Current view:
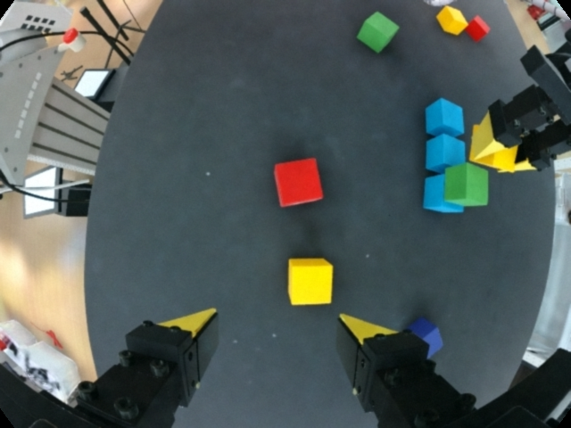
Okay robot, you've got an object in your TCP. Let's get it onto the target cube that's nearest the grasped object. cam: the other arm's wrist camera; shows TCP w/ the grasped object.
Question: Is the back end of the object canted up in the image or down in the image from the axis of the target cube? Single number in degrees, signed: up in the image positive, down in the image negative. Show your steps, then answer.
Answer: Leading end at (482, 146)
20 mm back along its center line: (498, 148)
If it were straight, that would be at (499, 140)
The difference has a component of 7.2 px down in the image
At about 1.28 px/mm, that's 7.2 / 1.28 = 5.6 mm
Its back end leans asin(5.6 / 20) = 16° that way, so its leading end points up in the image
Answer: -16

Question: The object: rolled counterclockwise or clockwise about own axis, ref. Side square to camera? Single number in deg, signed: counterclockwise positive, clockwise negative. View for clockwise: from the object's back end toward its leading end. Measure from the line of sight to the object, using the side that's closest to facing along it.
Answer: -7

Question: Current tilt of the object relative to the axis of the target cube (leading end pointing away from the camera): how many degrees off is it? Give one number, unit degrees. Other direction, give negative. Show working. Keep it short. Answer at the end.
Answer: Leading end at (482, 146)
20 mm back along its center line: (498, 148)
If it were straight, that would be at (499, 140)
The difference has a component of 2.1 px towards the camera
At about 0.59 px/mm, that's 2.1 / 0.59 = 3.6 mm
Its back end leans asin(3.6 / 20) = 10° that way, so its leading end points away from the camera
Answer: 10

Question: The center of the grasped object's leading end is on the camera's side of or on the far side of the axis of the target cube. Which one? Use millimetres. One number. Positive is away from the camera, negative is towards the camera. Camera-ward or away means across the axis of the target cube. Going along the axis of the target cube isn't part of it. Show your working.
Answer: Leading end at (482, 146), target cube at (455, 152)
Gap along the axis ≈ 32.7 mm
Pushed straight on, it lands at (458, 154)
Its miss has a component of 2.7 px away from the camera
Scale that way ≈ 0.65 px/mm
Offset = 2.7 / 0.65 = 4.2 mm
Answer: 4.2

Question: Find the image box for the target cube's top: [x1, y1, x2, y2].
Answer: [443, 132, 465, 171]

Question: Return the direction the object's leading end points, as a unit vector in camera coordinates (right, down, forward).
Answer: [0.02, -0.32, 0.95]
